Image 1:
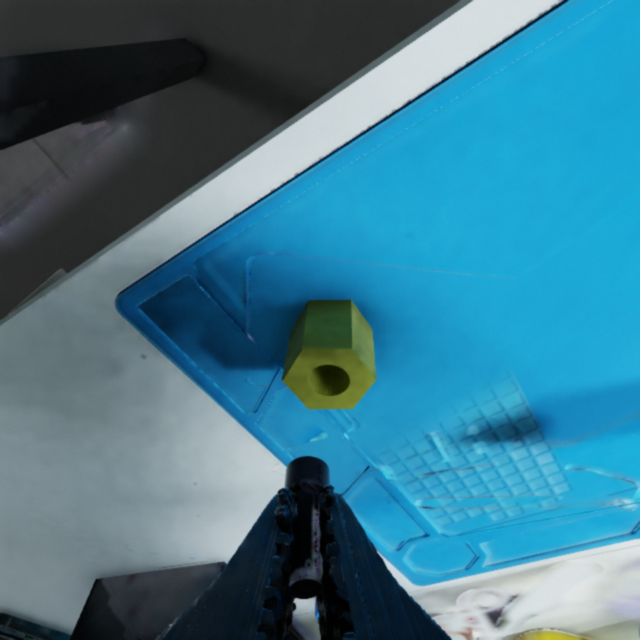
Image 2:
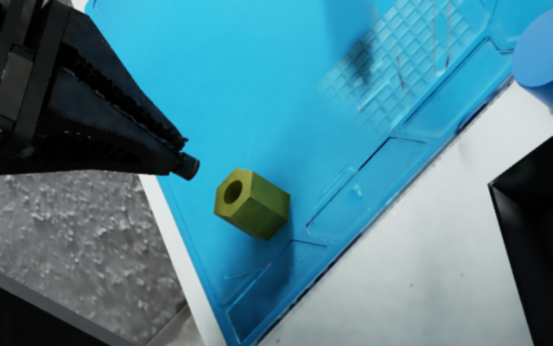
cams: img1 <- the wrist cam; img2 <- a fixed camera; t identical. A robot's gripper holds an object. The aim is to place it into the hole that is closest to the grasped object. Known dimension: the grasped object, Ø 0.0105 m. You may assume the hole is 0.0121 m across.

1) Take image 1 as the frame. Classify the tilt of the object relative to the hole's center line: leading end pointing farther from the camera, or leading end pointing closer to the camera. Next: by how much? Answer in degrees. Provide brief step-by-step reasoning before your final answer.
If it were straight, the object would be seen about 55° from end-on
It's seen about 45° from end-on
Its rear end leans 55 - 45 = 10° closer to the camera, so its leading end points farther from the camera
=> 10 degrees farther
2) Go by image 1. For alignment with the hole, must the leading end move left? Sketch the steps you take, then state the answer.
Leading end at x=307, y=472, hole at x=328, y=380
Gap along the axis ≈ 27.9 mm
Pushed straight in, it lands at x=314, y=389
Its miss has a component of 13.5 px left
Scale that way ≈ 3.46 px/mm
Offset = 13.5 / 3.46 = 3.9 mm
=> no
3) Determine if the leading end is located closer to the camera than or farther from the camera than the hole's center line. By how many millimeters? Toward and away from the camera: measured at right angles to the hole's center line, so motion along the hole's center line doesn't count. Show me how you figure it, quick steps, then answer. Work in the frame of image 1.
Image 1: leading end at x=307, y=472, hole at x=328, y=380
Image 2: leading end at x=193, y=170, hole at x=232, y=192
Let g be the gap along the axis, d the offset away from image 1's camera, and s the offset to the right in image 1
s ≈ -3.9 mm
In image 1 it looks 21.8 mm out along the axis: 0.68 g + 0.73 d + 0.02 s = 21.8
In image 2 it looks 20.1 mm out along the axis: 0.83 g - 0.46 d + 0.32 s = 20.1
Solving: g = 27.9 mm, d = 4.0 mm
=> 4.0 mm farther
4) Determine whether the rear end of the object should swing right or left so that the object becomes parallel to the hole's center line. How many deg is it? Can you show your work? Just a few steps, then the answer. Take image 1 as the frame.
Leading end at x=307, y=472
20 mm back along its center line: x=306, y=549
If it were straight, that would be at x=300, y=559
The difference has a component of 5.6 px right
At about 5.07 px/mm, that's 5.6 / 5.07 = 1.1 mm
Its rear end leans asin(1.1 / 20) = 3° that way, so its leading end points left
=> 3 degrees left
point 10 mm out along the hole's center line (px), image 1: x=327, y=406
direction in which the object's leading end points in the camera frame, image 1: [-0.02, -0.42, 0.91]
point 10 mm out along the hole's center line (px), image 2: x=217, y=182
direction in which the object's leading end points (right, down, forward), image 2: [0.80, 0.44, 0.42]
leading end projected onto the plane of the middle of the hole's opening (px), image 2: x=237, y=197
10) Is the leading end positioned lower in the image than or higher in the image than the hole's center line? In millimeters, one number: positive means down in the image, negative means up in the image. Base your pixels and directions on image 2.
+1.0
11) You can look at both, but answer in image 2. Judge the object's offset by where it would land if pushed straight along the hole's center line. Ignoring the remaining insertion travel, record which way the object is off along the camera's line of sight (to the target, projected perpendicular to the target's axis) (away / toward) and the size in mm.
Toward, 5.4 mm
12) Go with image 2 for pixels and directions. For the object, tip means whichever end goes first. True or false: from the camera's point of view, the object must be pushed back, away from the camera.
True
